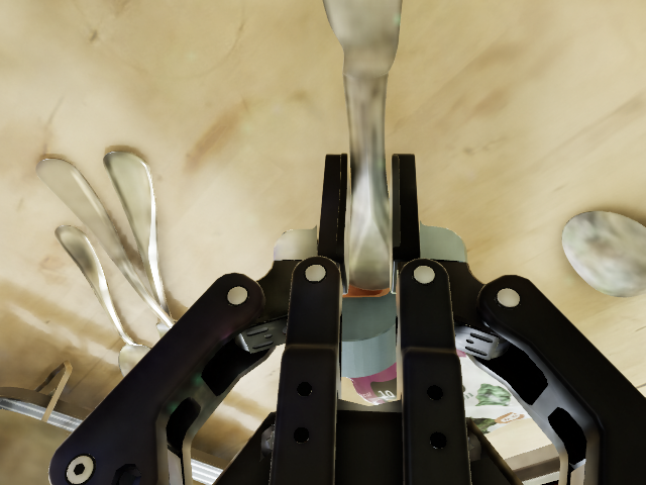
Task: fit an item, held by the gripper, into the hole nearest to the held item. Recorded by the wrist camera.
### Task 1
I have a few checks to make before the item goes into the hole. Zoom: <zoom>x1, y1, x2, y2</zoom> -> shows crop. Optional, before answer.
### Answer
<zoom>250, 60, 510, 320</zoom>
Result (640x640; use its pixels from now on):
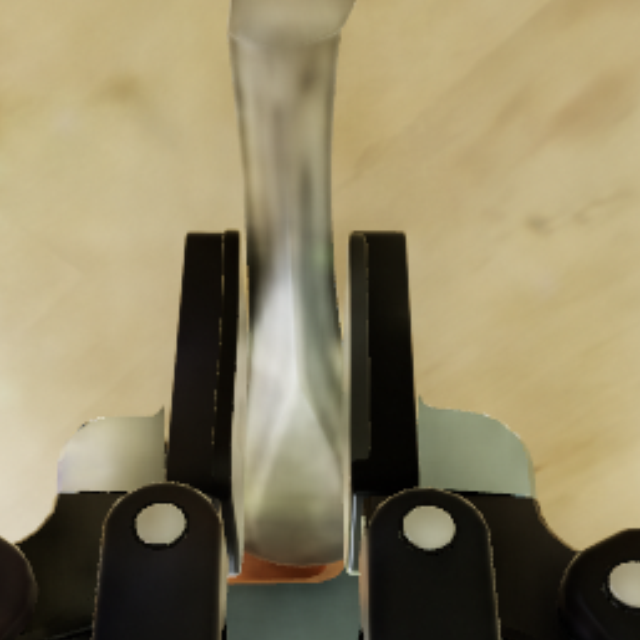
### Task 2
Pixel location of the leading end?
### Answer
[303, 559]
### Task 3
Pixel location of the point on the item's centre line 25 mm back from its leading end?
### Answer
[300, 489]
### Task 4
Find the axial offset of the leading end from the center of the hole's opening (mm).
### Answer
0.4
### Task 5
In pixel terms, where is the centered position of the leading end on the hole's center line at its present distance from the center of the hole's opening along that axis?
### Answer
[245, 560]
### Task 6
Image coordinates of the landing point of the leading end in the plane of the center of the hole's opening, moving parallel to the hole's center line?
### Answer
[303, 560]
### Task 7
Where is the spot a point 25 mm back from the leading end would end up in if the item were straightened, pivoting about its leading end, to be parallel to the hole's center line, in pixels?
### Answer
[300, 459]
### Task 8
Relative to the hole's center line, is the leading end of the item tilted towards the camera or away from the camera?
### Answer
away
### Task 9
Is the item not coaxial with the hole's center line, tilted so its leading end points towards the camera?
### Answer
no
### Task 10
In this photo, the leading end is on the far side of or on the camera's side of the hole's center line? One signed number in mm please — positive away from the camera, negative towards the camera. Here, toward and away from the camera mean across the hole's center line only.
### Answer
-0.5
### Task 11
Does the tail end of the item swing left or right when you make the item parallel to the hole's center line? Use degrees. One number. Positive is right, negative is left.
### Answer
0.7
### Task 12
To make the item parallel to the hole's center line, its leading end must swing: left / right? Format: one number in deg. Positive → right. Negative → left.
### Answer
-0.7
